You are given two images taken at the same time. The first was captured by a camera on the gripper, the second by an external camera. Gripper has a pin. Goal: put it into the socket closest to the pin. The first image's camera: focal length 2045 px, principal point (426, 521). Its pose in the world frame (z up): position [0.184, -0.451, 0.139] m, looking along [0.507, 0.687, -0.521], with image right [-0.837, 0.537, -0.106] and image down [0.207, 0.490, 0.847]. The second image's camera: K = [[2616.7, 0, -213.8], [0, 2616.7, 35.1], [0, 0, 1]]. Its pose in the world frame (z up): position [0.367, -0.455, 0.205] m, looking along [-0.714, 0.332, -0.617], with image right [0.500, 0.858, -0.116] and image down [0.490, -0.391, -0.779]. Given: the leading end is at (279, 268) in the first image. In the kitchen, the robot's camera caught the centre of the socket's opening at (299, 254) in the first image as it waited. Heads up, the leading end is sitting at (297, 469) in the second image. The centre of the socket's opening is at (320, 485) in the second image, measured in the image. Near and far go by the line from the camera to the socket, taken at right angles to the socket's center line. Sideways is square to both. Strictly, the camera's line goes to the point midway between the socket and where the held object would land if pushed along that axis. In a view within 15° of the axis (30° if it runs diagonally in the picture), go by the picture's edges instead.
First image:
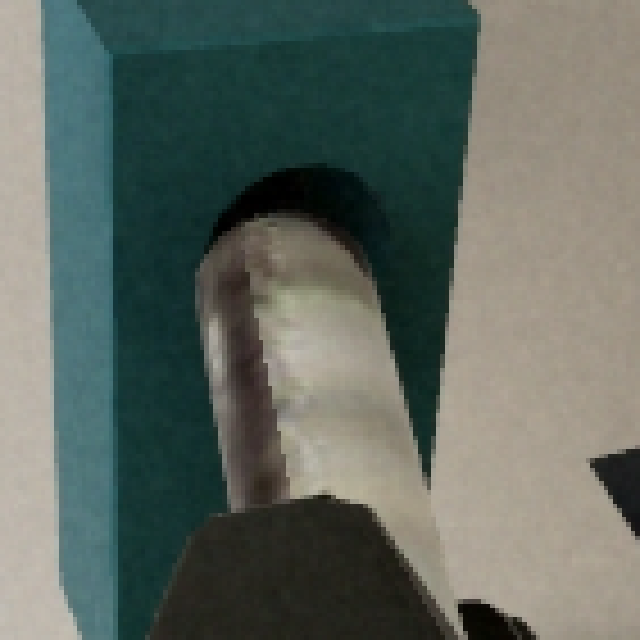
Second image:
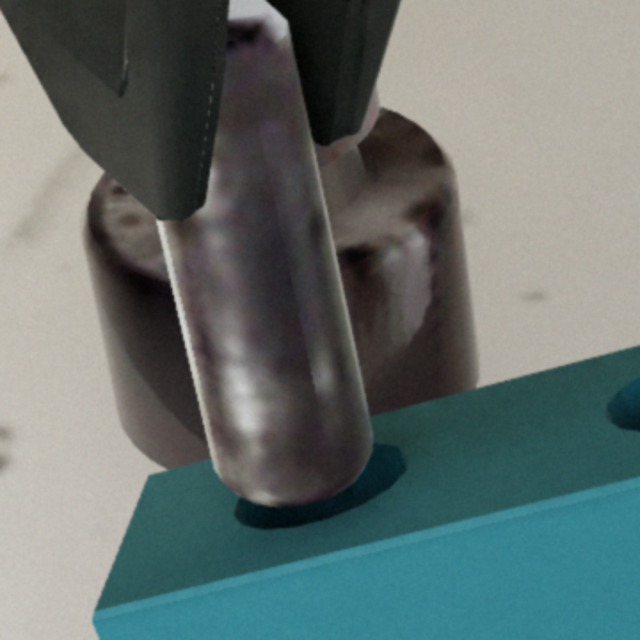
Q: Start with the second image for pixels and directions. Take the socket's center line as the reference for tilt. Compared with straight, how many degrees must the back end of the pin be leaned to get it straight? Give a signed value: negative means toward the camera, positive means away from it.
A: +12°
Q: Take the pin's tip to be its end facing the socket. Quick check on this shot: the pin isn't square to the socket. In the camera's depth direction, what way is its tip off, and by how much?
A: Away from the camera, 12°
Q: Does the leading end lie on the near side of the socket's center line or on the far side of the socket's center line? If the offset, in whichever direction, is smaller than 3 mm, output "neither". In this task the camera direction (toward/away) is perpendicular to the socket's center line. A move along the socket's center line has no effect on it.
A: neither
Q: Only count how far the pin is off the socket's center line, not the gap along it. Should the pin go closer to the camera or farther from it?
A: Farther
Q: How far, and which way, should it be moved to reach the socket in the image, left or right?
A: 1.2 mm right
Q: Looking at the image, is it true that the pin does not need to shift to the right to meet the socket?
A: No
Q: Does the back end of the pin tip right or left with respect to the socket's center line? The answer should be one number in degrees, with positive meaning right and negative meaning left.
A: 7
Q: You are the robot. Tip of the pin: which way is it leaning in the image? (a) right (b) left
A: b
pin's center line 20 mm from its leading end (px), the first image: (325, 480)
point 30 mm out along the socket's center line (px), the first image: (460, 505)
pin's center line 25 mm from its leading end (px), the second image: (232, 177)
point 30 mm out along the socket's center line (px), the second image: (184, 129)
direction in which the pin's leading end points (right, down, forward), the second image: [0.25, 0.91, 0.34]
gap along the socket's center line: 2.6 mm
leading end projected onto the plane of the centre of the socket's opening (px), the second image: (309, 500)
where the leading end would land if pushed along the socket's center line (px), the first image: (267, 249)
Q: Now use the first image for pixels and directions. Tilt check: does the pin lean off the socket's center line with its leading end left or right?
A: right
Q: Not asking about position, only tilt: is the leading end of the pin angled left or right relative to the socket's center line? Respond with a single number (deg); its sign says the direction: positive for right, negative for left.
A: 13
